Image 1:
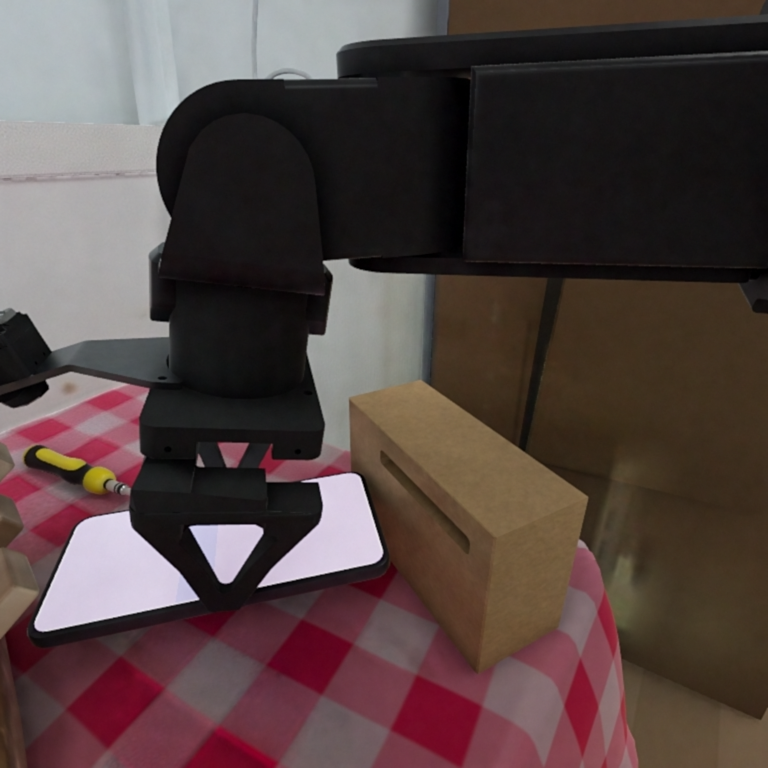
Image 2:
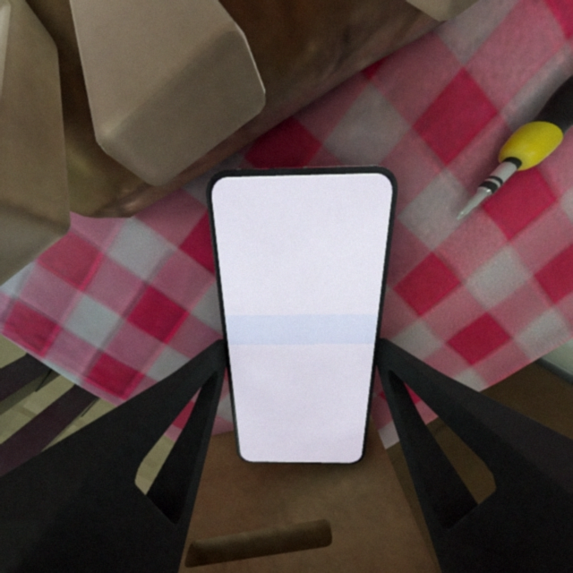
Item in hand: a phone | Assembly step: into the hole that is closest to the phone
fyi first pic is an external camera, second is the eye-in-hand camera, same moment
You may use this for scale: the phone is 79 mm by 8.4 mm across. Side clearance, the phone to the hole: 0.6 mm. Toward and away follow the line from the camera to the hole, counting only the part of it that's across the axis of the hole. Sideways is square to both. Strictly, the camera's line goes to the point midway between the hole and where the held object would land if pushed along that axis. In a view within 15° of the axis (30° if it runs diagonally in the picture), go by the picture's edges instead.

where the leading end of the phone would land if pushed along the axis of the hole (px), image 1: (390, 510)

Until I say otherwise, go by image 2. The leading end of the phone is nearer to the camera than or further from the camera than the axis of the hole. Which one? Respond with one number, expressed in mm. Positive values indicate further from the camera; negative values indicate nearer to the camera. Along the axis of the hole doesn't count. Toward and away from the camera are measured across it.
9.4

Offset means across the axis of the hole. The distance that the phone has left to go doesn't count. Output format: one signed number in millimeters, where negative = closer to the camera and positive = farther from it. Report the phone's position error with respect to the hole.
9.4

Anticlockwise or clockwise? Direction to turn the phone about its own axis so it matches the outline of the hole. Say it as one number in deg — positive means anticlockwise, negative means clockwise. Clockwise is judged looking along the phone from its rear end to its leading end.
1

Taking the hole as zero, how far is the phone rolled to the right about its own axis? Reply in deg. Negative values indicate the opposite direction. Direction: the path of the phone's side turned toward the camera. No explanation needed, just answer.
-1
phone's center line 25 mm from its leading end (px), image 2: (300, 428)
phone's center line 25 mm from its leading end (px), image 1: (332, 524)
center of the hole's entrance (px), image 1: (419, 495)
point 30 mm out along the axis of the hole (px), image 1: (364, 515)

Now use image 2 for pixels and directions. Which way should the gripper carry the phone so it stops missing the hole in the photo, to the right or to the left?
It should carry it to the left.

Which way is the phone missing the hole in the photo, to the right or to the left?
It's missing it to the right.

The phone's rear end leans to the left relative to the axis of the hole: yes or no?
no

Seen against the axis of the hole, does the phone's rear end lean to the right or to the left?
right
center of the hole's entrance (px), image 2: (256, 543)
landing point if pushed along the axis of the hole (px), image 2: (303, 466)
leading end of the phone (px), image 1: (376, 515)
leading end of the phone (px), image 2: (300, 458)
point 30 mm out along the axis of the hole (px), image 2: (235, 511)
